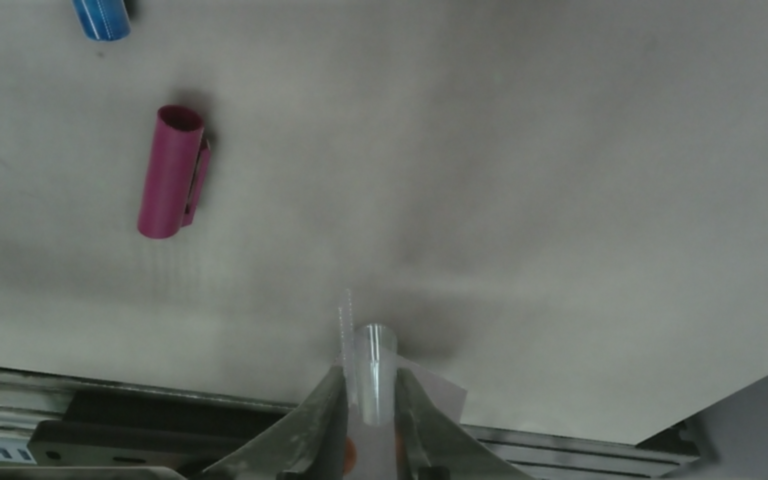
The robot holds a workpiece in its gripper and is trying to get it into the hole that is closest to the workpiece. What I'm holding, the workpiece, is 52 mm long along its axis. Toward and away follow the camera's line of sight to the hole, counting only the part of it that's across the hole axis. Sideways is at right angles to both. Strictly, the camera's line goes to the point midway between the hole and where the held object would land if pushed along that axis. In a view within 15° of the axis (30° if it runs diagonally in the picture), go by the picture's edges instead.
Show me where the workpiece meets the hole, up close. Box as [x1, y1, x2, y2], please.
[260, 250, 480, 470]
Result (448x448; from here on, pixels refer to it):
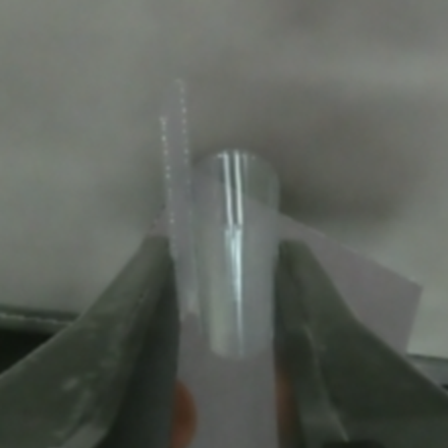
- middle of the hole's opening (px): [144, 410]
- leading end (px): [228, 318]
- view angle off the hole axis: 21°
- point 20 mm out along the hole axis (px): [167, 365]
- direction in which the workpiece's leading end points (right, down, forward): [0.00, 0.74, 0.68]
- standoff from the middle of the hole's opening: 29.1 mm
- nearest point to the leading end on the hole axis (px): [178, 342]
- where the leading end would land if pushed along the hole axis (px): [188, 387]

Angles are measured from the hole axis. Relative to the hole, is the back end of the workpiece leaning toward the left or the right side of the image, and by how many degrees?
Toward the left side, 15 degrees

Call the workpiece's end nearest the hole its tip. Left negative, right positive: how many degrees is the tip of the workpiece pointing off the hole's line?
15°

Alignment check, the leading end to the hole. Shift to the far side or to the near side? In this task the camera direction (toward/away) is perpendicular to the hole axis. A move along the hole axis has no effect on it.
near side

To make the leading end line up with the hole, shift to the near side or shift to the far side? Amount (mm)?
7.4 mm to the near side
